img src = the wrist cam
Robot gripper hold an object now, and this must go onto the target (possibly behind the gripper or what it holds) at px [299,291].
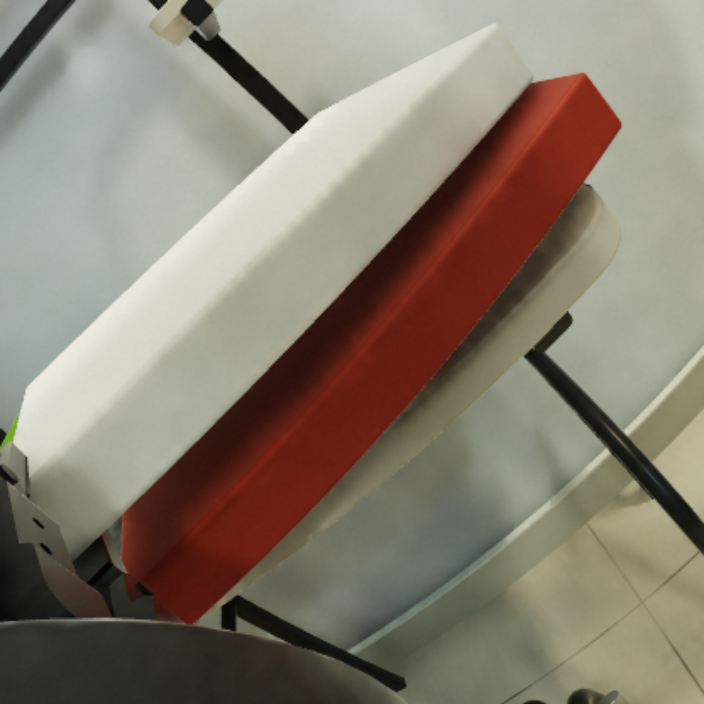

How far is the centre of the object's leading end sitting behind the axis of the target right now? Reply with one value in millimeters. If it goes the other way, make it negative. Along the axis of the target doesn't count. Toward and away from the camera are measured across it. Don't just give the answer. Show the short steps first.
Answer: Leading end at (254, 284), target at (299, 291)
Gap along the axis ≈ 14.3 mm
Pushed straight on, it lands at (282, 308)
Its miss has a component of 1.0 px away from the viewer
Scale that way ≈ 0.81 px/mm
Offset = 1.0 / 0.81 = 1.2 mm
So: 1.2
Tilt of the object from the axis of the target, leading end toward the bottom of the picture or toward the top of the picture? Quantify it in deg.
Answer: down, 6 degrees
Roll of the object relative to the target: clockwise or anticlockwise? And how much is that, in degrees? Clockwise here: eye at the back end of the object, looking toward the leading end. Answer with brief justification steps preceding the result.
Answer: Across its leading end, its midline runs from (60, 475) to (420, 119)
Matched to the target, that would run from (63, 456) to (443, 112)
So it's rolled about 11° anticlockwise
So: anticlockwise, 11 degrees
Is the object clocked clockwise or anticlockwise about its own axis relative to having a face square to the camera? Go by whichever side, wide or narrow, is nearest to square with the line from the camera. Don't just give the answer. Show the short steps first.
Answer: Across its leading end, its midline runs from (60, 475) to (420, 119)
Square to the camera, that would run from (63, 455) to (444, 112)
So it's rolled about 11° anticlockwise
So: anticlockwise
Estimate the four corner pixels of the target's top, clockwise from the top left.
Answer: (399, 109), (585, 68), (116, 605), (125, 419)
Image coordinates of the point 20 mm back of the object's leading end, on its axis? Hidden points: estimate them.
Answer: (218, 244)
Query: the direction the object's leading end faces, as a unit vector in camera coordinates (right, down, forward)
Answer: [0.64, 0.74, 0.21]
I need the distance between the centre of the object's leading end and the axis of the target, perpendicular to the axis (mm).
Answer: 9.0 mm
